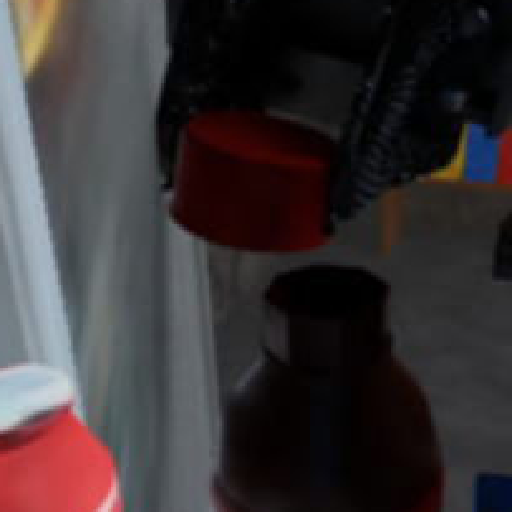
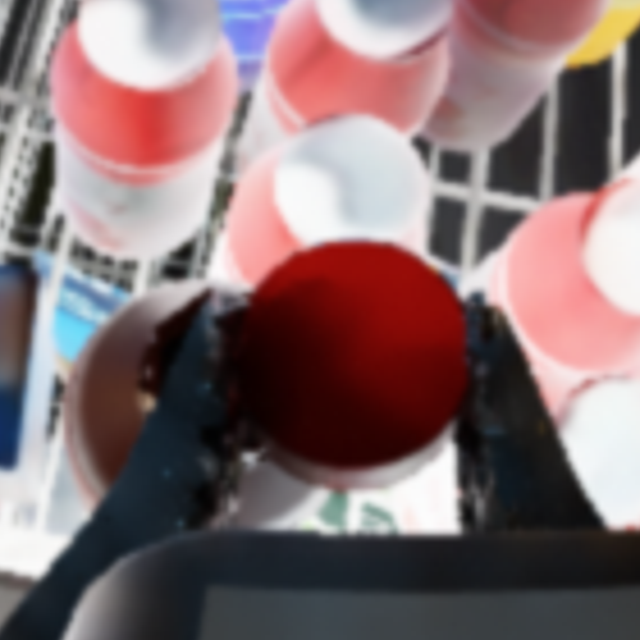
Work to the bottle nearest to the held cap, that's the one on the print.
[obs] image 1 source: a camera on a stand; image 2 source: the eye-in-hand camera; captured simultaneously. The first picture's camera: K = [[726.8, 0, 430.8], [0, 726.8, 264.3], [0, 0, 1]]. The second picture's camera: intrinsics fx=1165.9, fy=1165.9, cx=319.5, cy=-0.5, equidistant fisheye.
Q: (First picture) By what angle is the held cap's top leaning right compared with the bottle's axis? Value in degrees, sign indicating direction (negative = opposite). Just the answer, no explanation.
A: 10

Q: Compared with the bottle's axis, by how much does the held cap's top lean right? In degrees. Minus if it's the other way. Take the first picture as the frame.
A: 10

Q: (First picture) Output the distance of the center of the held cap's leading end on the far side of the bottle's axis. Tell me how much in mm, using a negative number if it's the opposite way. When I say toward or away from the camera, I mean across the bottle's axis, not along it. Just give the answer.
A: 6.1
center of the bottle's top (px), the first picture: (327, 291)
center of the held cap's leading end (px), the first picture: (253, 215)
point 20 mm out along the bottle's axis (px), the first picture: (326, 192)
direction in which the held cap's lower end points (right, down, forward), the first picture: [-0.24, 0.88, 0.41]
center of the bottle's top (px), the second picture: (232, 367)
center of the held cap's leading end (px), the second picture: (352, 376)
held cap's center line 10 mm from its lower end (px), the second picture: (353, 360)
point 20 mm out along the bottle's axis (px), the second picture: (248, 336)
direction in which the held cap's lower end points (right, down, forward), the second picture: [0.01, 0.50, 0.87]
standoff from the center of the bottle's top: 13.5 mm
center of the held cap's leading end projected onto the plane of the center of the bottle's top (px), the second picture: (333, 394)
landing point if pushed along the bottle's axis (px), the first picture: (257, 279)
